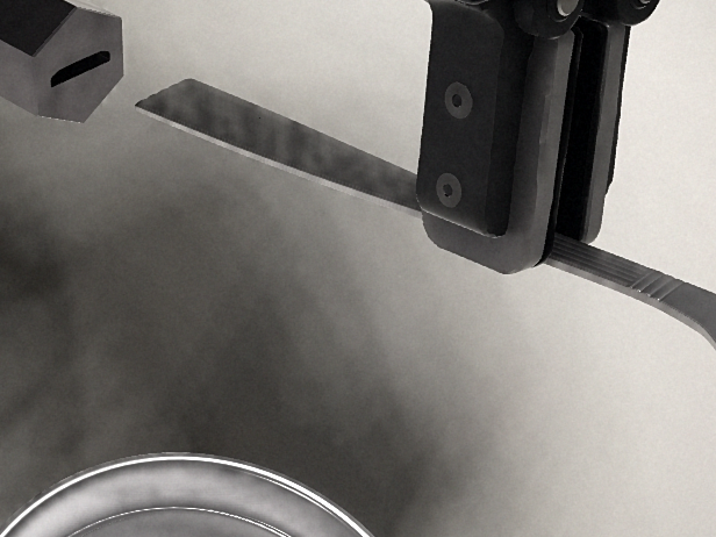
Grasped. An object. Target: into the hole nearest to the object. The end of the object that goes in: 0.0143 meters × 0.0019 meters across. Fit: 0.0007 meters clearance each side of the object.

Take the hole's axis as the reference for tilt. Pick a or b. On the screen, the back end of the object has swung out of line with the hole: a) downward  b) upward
b
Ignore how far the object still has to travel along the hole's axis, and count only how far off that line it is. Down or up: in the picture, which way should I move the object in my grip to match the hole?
down
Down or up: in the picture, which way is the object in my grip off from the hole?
up
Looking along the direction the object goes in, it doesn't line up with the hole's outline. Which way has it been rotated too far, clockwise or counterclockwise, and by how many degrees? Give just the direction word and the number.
counterclockwise 3
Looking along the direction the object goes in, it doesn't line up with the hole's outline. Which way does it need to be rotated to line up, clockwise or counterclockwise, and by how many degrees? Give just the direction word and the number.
clockwise 3
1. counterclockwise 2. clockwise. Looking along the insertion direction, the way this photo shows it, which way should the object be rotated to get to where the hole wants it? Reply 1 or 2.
2
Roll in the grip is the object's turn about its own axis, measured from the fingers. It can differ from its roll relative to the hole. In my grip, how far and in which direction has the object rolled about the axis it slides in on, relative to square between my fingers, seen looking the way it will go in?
14° counterclockwise
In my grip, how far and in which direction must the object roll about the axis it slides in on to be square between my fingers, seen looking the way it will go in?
14° clockwise
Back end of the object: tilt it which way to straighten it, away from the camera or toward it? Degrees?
Away from the camera, 9°
